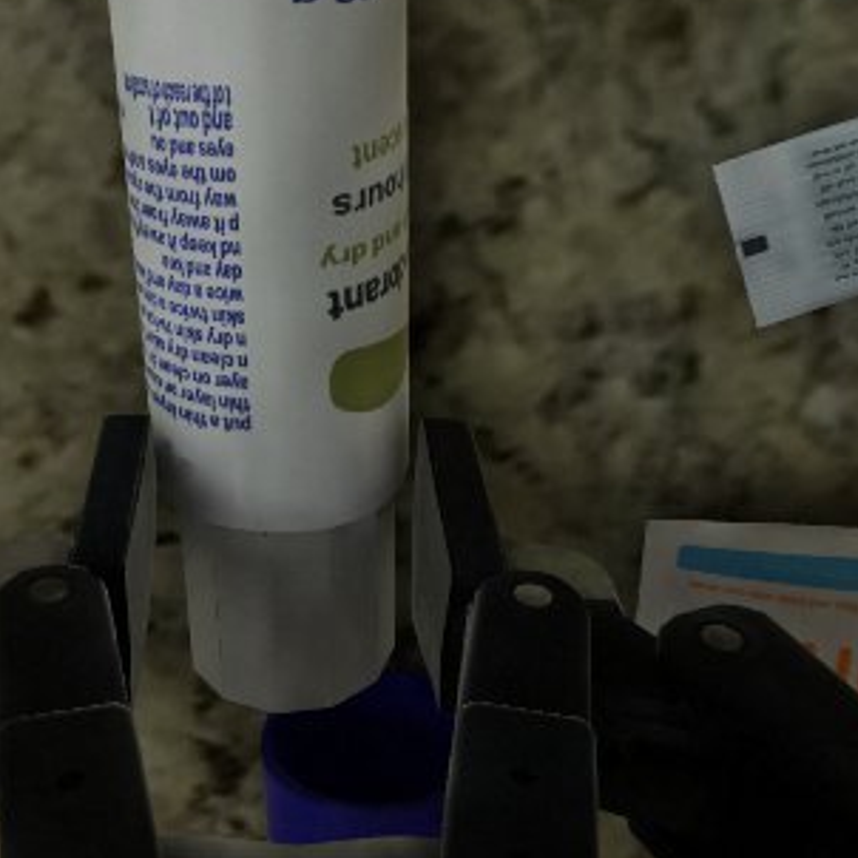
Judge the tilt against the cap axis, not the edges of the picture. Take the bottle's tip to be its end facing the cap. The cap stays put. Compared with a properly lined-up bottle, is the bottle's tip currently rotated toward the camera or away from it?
The tip is rotated 7° away from the camera.

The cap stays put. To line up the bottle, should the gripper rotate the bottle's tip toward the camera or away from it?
Rotate the tip 7° toward the camera.

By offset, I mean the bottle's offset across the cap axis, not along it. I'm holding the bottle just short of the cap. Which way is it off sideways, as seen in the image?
Left.

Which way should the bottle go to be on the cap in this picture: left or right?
right

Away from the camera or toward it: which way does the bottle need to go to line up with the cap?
toward

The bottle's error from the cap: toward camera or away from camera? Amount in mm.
Away from camera, 1.9 mm.

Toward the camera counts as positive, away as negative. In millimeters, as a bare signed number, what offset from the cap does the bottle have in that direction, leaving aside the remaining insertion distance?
-1.9
